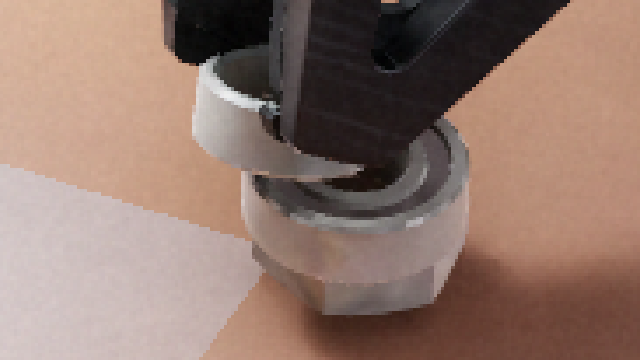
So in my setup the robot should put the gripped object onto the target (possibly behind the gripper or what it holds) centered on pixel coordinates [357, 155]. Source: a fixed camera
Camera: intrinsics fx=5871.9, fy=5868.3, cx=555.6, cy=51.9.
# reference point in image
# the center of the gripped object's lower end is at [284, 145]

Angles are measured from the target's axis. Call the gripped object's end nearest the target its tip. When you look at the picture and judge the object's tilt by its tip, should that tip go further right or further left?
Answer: The tip should go further right.
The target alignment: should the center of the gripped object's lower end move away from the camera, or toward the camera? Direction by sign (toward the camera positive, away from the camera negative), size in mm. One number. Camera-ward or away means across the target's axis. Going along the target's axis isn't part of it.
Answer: -4
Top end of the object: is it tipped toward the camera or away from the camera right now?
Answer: away
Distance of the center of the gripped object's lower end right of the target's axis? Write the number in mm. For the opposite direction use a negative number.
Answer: -7
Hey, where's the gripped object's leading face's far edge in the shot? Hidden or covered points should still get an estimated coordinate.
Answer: [284, 111]
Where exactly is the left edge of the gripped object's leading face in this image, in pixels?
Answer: [191, 134]
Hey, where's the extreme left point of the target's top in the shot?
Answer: [242, 150]
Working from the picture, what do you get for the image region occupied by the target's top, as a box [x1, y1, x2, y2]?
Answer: [244, 84, 470, 228]
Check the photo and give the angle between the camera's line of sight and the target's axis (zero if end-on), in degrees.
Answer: 50 deg
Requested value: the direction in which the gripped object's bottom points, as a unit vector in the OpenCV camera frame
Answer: [-0.14, 0.93, 0.35]
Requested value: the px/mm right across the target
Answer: 10.5
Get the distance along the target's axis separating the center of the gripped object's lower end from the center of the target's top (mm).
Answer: 4 mm
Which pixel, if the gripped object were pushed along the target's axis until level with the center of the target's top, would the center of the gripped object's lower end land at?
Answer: [283, 180]
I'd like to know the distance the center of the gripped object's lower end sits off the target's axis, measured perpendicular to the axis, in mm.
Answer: 8 mm
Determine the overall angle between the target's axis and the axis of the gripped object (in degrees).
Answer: 18 deg
